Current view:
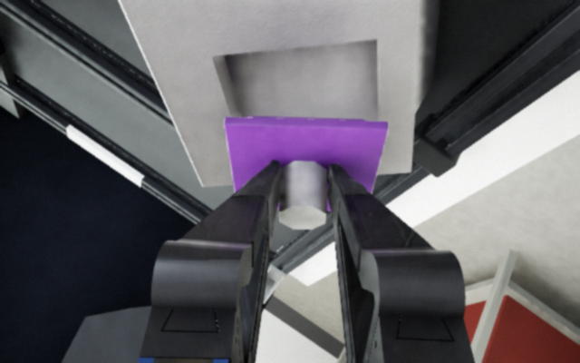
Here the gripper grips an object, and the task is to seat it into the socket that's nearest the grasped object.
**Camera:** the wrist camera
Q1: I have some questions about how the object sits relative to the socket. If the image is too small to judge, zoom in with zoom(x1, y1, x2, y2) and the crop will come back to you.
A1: zoom(70, 0, 420, 350)
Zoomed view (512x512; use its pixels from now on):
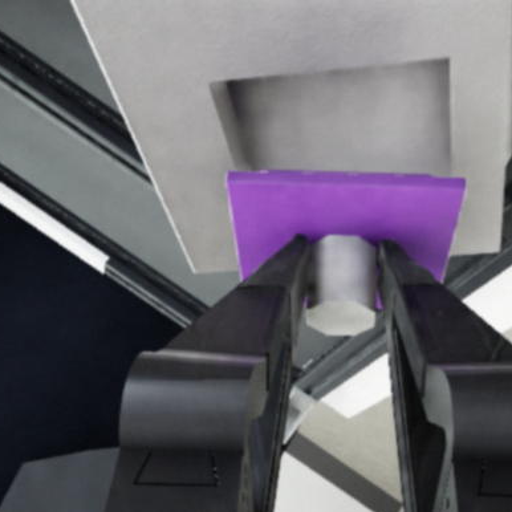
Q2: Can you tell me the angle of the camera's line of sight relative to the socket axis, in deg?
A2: 43°
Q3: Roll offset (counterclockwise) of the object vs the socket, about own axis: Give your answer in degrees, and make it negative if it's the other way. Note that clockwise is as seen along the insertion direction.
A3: -9
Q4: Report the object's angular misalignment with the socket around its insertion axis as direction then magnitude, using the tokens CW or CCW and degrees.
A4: CW 9
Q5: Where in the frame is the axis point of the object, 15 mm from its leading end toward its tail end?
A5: (342, 272)
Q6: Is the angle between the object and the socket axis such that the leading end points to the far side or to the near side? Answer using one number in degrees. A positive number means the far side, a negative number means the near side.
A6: -5
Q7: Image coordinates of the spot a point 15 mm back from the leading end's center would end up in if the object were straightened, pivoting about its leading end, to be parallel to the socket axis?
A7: (342, 268)
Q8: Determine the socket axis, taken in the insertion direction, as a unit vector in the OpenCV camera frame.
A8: [0.03, -0.78, 0.63]
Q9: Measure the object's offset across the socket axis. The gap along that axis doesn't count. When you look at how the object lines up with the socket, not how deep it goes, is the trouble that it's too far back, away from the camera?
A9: Yes
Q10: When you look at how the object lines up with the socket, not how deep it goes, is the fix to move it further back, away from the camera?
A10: No
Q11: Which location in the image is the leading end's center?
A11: (343, 221)
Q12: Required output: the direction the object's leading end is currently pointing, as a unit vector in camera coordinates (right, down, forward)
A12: [0.03, -0.83, 0.55]
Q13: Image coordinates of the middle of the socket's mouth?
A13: (343, 160)
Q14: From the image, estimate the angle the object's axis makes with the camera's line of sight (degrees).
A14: 53°
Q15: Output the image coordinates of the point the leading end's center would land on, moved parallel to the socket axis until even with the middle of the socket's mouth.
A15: (343, 176)
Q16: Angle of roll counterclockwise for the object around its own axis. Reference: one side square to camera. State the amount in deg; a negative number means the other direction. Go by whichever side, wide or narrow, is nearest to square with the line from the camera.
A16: -1
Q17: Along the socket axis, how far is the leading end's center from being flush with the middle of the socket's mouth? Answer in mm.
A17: 16 mm
